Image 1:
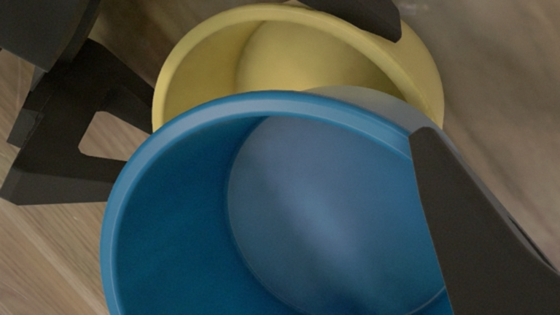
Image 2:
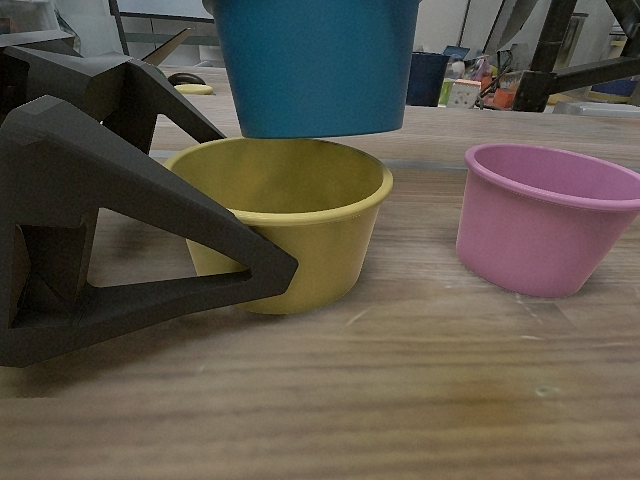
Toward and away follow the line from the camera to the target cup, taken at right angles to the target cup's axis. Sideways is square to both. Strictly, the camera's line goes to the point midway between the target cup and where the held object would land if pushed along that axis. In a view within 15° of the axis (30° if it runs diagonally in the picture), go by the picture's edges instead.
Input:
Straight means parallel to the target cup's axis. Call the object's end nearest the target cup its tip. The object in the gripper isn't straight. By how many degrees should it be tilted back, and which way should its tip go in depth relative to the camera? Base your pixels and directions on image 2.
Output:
11°, tip away from the camera

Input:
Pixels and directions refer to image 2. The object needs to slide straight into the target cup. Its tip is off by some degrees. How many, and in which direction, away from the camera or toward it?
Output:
11 degrees, toward the camera.

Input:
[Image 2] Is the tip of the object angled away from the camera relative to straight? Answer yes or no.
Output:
no

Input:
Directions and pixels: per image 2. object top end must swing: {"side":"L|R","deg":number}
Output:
{"side":"R","deg":6}

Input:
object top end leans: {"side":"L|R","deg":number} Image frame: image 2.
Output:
{"side":"L","deg":6}

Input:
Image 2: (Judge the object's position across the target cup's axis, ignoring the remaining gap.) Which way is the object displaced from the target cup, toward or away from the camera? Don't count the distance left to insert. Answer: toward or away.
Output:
away

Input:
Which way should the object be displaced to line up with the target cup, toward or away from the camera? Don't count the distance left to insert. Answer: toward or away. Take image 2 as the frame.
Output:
toward

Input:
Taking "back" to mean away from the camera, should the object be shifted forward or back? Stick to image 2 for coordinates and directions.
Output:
forward

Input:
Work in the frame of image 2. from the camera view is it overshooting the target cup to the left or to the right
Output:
to the right
